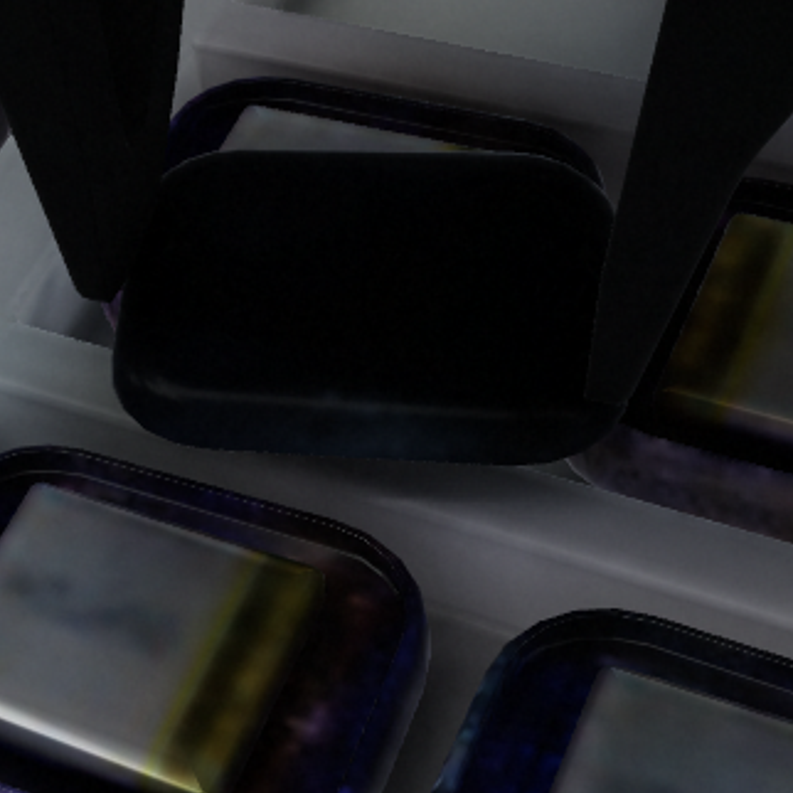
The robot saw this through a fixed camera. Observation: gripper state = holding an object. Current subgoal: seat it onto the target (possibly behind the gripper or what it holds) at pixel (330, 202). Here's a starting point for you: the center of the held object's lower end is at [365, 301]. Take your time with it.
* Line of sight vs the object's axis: 42.5 degrees
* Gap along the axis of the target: 4.5 mm

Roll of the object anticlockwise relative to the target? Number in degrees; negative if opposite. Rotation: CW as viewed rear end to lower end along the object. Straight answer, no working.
18.0

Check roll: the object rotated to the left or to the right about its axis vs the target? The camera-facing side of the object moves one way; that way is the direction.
Right

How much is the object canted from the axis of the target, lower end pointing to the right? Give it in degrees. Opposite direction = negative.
-0.7

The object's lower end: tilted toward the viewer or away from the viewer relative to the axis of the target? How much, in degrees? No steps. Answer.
1.9 degrees away

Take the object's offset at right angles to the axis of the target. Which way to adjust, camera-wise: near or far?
Far.

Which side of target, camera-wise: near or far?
Near.

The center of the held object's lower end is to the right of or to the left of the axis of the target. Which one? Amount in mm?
3.1 mm right

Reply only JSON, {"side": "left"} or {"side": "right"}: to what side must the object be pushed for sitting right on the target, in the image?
{"side": "left"}

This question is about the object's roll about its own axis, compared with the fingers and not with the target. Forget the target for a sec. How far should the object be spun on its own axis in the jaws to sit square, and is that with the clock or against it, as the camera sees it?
11.4 degrees with the clock

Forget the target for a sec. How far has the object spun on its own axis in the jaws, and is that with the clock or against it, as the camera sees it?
11.4 degrees against the clock
